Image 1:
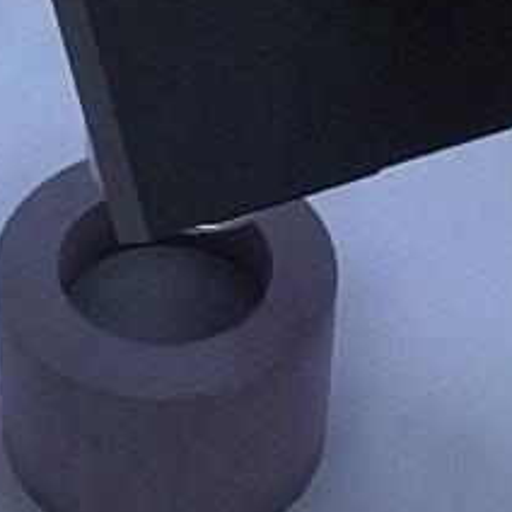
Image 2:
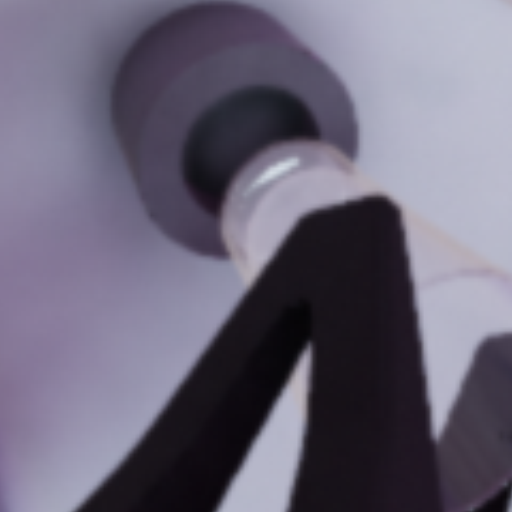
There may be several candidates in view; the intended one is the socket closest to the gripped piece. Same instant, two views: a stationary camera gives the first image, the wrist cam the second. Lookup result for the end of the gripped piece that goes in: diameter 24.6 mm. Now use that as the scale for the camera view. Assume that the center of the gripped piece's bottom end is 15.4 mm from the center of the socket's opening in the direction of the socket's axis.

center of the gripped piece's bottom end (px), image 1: (191, 166)
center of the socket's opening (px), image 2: (252, 154)
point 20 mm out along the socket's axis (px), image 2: (287, 203)
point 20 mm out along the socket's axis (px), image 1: (165, 140)
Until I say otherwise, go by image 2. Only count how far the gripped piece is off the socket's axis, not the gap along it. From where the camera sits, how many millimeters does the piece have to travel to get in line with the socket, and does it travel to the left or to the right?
2 mm, to the left
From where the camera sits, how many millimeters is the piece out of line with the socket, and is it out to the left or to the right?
2 mm, to the right
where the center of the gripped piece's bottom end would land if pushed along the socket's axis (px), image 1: (190, 259)
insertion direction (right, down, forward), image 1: [0.03, 0.69, 0.72]
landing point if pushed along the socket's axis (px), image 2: (261, 167)
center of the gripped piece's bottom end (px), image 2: (288, 204)
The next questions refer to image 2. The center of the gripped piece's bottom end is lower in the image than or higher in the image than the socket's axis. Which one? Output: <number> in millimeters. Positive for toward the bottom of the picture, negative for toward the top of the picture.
3
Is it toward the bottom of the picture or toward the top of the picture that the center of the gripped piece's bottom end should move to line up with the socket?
up
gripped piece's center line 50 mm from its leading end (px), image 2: (430, 379)
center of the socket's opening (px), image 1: (164, 263)
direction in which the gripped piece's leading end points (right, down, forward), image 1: [0.02, 0.72, 0.70]
